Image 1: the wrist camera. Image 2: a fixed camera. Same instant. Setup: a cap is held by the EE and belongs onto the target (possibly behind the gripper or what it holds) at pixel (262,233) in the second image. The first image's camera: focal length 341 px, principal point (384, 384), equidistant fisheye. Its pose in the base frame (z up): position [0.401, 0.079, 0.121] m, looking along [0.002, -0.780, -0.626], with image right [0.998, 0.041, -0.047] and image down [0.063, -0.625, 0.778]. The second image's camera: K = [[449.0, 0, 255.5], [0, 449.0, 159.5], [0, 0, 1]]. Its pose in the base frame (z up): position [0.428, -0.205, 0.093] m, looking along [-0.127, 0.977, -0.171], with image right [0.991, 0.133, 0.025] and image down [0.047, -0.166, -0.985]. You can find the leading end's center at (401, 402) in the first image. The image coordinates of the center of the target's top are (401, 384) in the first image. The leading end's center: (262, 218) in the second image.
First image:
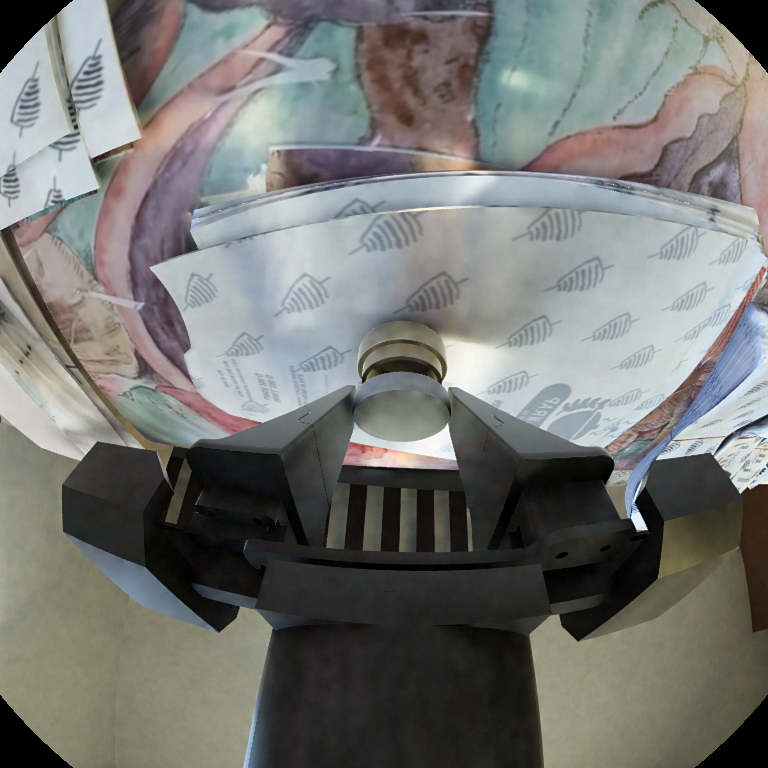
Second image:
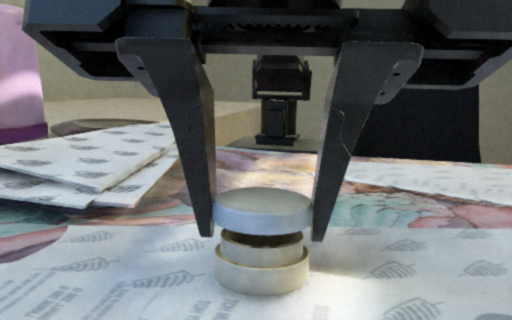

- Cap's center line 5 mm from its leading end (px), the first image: (401, 412)
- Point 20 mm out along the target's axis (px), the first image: (401, 425)
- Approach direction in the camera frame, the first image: [0.05, -0.78, 0.63]
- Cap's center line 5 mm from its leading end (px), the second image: (262, 206)
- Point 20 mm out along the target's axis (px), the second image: (263, 185)
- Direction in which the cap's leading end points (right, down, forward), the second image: [-0.03, 0.98, 0.18]
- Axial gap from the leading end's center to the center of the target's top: 7 mm
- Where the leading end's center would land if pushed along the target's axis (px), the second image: (261, 235)
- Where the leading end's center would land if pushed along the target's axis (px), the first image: (402, 388)
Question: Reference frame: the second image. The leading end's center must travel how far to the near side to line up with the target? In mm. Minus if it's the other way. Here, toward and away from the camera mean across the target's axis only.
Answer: -3
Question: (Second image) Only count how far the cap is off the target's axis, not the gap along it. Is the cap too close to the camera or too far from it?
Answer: Too close
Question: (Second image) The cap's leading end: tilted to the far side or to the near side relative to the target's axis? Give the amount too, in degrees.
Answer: Far side, 1°
